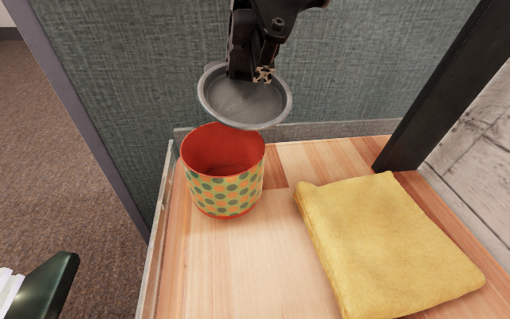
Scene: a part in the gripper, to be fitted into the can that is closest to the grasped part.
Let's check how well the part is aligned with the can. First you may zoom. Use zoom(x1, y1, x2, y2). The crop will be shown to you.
zoom(120, 50, 360, 290)
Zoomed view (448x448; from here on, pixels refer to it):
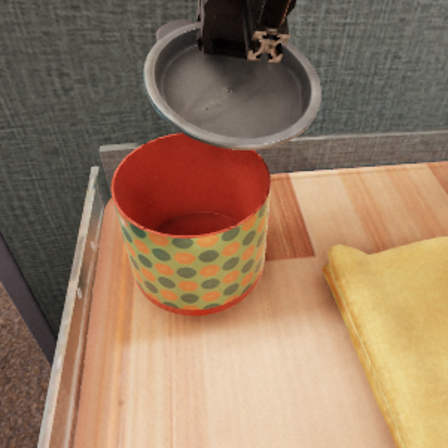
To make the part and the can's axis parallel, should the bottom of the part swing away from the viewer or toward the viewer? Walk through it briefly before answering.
Bottom at (232, 90)
10 mm back along its center line: (236, 69)
If it were straight, that would be at (232, 65)
The difference has a component of 3.1 px toward the viewer
At about 1.31 px/mm, that's 3.1 / 1.31 = 2.4 mm
Its upper end leans asin(2.4 / 10) = 14° that way, so its bottom points away from the viewer
=> Toward
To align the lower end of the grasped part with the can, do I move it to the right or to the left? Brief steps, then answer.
Bottom at (232, 90), can at (192, 177)
Gap along the axis ≈ 29.7 mm
Pushed straight in, it lands at (232, 151)
Its miss has a component of 41.4 px to the right
Scale that way ≈ 2.4 px/mm
Offset = 41.4 / 2.4 = 17.2 mm
=> Left
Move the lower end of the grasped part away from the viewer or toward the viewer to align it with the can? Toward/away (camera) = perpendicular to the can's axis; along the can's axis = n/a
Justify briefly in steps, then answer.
Bottom at (232, 90), can at (192, 177)
Gap along the axis ≈ 29.7 mm
Pushed straight in, it lands at (232, 151)
Its miss has a component of 24.5 px away from the viewer
Scale that way ≈ 1.53 px/mm
Offset = 24.5 / 1.53 = 16.0 mm
=> Toward
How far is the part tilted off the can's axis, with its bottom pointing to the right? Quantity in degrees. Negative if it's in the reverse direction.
-7
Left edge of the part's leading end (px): (158, 85)
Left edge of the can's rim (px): (114, 180)
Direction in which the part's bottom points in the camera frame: [-0.17, 0.52, 0.84]
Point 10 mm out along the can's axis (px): (190, 158)
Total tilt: 15°
